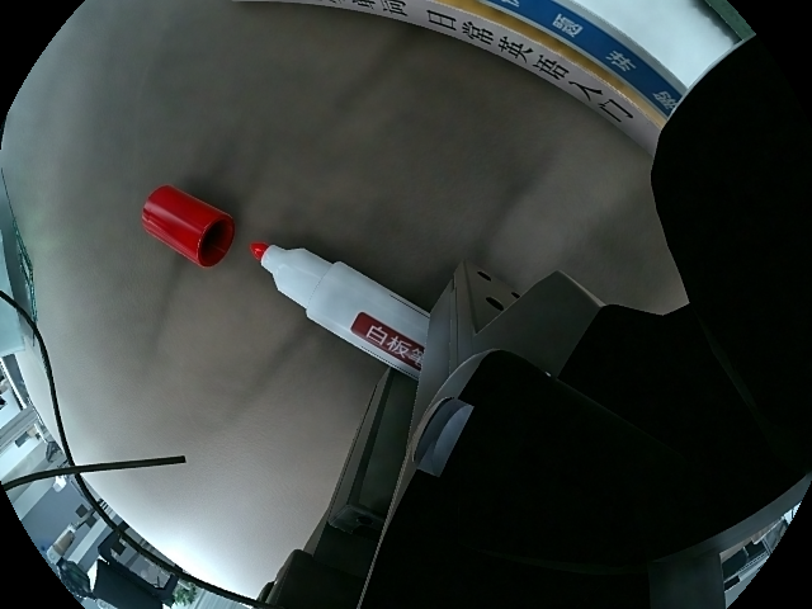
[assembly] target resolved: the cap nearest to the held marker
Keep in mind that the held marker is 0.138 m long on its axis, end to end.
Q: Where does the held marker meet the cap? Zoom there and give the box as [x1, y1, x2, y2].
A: [190, 190, 360, 360]
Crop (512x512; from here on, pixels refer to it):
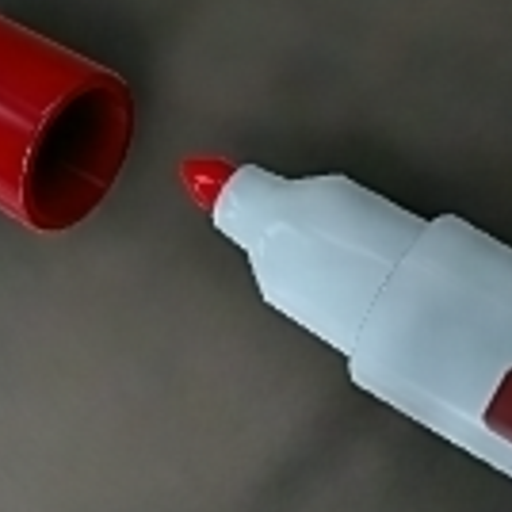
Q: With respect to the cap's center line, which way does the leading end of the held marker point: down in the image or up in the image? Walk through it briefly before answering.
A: Leading end at (186, 165)
30 mm back along its center line: (458, 331)
If it were straight, that would be at (468, 311)
The difference has a component of 22.0 px down in the image
At about 11.82 px/mm, that's 22.0 / 11.82 = 1.9 mm
Its tail end leans asin(1.9 / 30) = 4° that way, so its leading end points up in the image
Final answer: Up
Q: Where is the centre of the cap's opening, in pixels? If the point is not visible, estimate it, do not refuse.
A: (81, 154)
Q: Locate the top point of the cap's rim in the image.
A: (115, 90)
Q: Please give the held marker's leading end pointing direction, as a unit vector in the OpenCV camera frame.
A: [-0.86, -0.50, -0.05]
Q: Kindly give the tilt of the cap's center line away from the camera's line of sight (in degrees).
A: 55°
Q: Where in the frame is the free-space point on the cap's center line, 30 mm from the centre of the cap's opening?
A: (333, 292)
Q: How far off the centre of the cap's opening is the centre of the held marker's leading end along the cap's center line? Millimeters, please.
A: 11.4 mm
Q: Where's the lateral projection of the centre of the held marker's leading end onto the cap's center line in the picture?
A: (167, 202)
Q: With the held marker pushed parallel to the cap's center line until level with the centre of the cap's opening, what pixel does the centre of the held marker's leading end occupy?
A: (99, 119)
